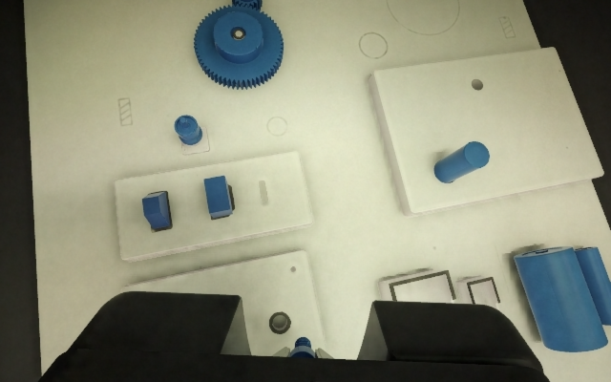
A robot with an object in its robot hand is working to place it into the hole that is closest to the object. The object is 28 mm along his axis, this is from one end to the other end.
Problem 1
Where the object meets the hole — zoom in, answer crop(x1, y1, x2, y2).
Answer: crop(250, 280, 350, 380)
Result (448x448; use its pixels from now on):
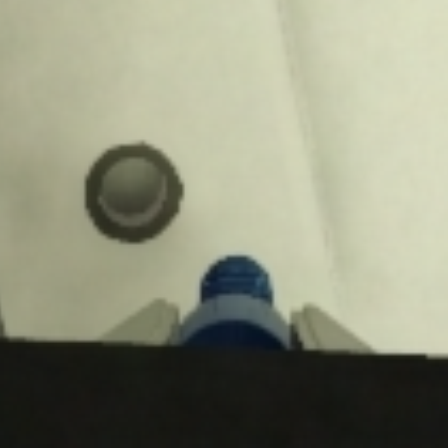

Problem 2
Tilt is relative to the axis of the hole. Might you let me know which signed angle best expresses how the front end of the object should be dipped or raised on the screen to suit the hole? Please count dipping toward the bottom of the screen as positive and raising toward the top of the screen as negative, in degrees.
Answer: +6°

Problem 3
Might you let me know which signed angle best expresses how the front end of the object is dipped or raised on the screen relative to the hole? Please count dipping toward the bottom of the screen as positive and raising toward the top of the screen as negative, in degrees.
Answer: -6°

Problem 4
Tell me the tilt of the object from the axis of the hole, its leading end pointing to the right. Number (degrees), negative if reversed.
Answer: 7

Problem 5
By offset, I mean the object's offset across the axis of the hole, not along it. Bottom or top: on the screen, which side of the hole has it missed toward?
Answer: bottom

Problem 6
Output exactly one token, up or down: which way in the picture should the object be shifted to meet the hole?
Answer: up
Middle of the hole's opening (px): (133, 192)
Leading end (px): (236, 291)
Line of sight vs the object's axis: 18°
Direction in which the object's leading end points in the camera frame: [0.00, 0.11, 0.99]

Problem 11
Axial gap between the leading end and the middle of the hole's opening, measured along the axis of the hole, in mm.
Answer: Unclear when looking along the axis: probably 27 to 50 mm. A look from the side would help.
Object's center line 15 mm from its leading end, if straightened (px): (251, 323)
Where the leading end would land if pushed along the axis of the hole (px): (212, 242)
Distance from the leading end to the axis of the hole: 12.4 mm
